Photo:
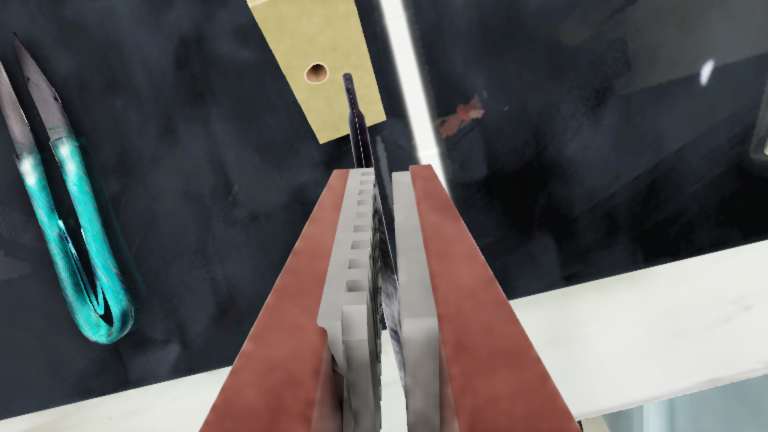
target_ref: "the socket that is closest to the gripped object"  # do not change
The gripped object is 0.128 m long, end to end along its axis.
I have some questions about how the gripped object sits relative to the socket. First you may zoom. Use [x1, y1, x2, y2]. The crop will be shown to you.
[240, 0, 460, 220]
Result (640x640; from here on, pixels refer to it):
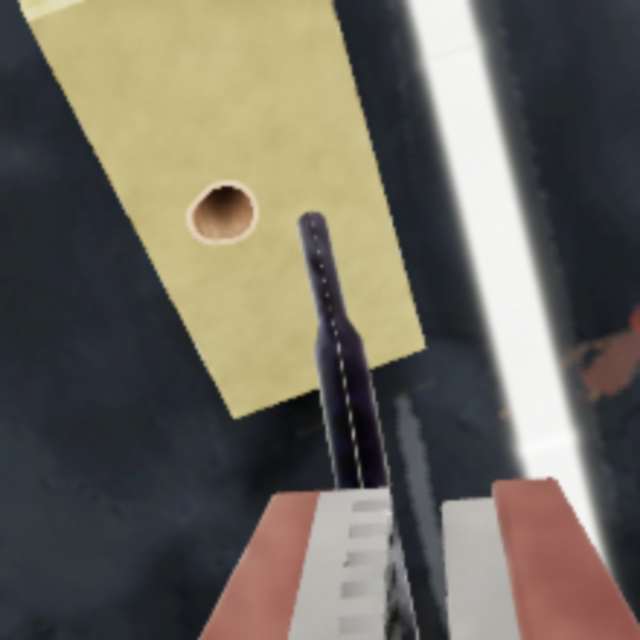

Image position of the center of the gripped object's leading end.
(310, 219)

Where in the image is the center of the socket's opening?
(224, 213)

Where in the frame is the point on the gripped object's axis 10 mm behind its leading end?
(339, 348)

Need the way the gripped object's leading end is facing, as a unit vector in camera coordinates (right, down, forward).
[-0.22, -0.95, 0.22]

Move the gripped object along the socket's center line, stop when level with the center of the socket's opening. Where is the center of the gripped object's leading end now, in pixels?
(264, 98)

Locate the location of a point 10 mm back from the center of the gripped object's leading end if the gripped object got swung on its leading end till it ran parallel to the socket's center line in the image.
(348, 320)

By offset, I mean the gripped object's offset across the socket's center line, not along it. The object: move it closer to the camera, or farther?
Farther

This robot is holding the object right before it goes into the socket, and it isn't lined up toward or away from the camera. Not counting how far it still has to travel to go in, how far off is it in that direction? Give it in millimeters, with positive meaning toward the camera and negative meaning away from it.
+9.0 mm

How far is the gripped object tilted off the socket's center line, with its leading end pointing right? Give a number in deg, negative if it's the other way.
6.5

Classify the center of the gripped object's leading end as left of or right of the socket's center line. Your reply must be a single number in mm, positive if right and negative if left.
6.0

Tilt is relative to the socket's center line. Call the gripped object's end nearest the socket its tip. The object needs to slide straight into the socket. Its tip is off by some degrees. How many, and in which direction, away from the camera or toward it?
15.8 degrees, toward the camera.

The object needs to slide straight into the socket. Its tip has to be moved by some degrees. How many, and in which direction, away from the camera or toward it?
15.8 degrees, away from the camera.
